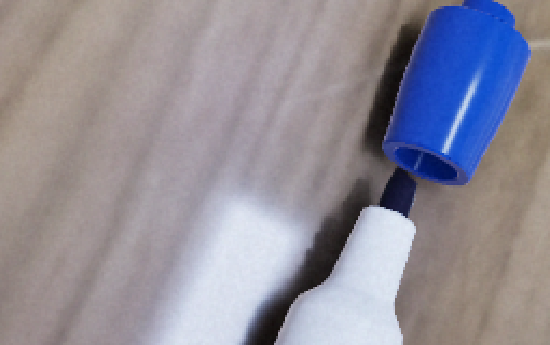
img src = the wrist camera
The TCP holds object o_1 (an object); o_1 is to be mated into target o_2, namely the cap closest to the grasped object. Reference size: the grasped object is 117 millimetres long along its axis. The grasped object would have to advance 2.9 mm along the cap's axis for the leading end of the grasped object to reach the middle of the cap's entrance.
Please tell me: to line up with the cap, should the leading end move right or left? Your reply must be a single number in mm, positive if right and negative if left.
2.8

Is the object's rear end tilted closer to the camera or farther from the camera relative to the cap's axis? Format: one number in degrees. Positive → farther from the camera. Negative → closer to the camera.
-1

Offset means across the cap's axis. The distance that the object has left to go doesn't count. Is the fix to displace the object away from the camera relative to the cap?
Yes

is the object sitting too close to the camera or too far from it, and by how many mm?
too close to the camera, 3.7 mm

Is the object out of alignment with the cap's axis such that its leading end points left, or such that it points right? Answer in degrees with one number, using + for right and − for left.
-1
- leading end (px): (404, 167)
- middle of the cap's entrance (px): (425, 164)
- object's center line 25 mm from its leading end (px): (346, 313)
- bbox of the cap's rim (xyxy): [394, 148, 456, 180]
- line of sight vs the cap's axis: 72°
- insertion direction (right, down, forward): [0.38, -0.91, 0.18]
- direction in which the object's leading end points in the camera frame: [0.37, -0.91, 0.20]
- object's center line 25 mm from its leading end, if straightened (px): (343, 313)
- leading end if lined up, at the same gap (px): (418, 180)
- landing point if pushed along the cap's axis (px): (411, 150)
